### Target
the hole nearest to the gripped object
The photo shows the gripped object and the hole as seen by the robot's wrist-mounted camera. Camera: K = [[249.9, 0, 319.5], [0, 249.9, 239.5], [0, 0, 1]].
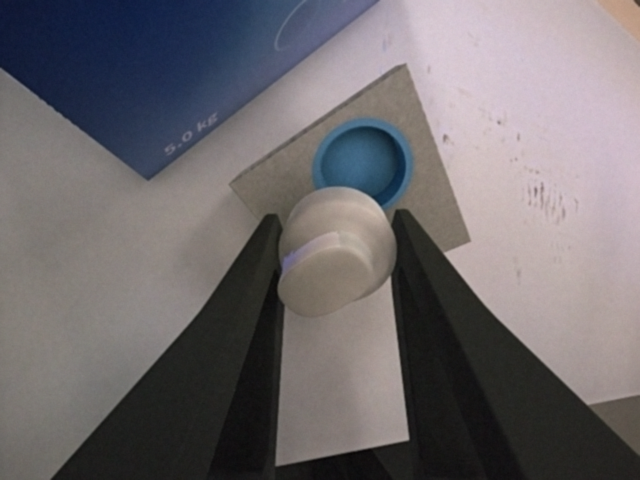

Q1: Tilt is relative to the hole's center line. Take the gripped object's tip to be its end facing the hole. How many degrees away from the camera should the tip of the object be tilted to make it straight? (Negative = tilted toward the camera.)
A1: -5°

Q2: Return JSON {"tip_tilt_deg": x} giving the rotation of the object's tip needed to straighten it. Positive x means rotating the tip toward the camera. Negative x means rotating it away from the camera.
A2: {"tip_tilt_deg": 5}

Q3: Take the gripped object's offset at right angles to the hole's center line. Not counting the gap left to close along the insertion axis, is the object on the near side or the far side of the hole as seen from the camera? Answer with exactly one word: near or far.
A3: far

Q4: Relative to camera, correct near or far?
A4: Near
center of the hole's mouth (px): [361, 172]
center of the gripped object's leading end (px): [336, 236]
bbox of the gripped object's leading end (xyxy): [285, 186, 388, 278]
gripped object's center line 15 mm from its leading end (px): [337, 260]
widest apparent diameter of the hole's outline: 90 px
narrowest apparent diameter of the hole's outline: 83 px
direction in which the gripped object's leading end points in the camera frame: [0.05, -0.45, 0.89]
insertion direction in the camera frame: [0.04, -0.53, 0.85]
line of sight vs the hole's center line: 18°
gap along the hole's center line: 32.9 mm
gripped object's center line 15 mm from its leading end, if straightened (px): [337, 264]
